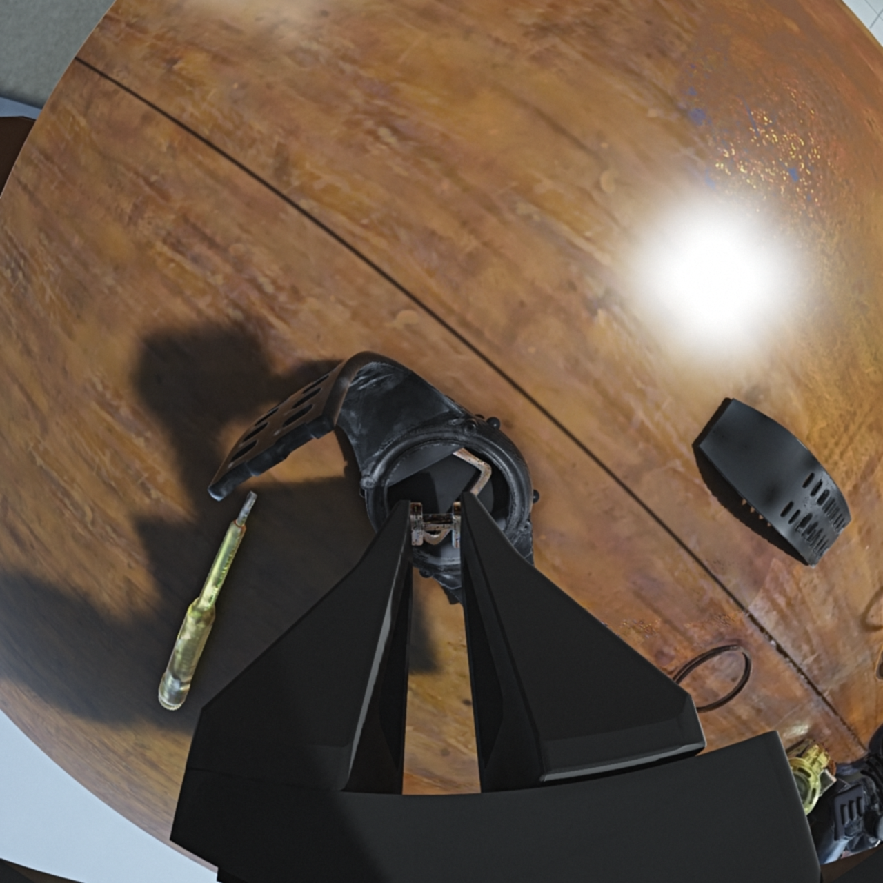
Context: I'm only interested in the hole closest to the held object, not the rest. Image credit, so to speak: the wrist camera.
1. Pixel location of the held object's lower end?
(437, 520)
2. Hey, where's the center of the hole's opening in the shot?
(446, 506)
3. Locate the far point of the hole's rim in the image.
(435, 561)
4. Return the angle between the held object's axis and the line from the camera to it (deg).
46°
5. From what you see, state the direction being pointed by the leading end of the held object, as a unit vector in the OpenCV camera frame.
[-0.01, -0.59, 0.81]
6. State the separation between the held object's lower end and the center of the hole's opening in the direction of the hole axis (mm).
9.5 mm
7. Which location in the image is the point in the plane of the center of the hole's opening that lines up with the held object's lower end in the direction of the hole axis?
(440, 505)
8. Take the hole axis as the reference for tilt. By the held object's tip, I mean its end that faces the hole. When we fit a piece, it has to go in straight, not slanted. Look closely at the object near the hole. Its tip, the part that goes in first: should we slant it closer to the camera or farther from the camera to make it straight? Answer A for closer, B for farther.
B
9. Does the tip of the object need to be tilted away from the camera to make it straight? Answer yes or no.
yes
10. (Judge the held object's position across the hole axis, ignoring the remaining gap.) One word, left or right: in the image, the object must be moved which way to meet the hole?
right
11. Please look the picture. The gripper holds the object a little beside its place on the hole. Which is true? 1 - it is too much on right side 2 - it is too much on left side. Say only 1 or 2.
2
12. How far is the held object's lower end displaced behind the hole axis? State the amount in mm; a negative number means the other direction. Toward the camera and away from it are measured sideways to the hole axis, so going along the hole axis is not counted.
0.0
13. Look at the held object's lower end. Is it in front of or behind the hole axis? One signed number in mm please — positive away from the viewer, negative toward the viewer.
0.0
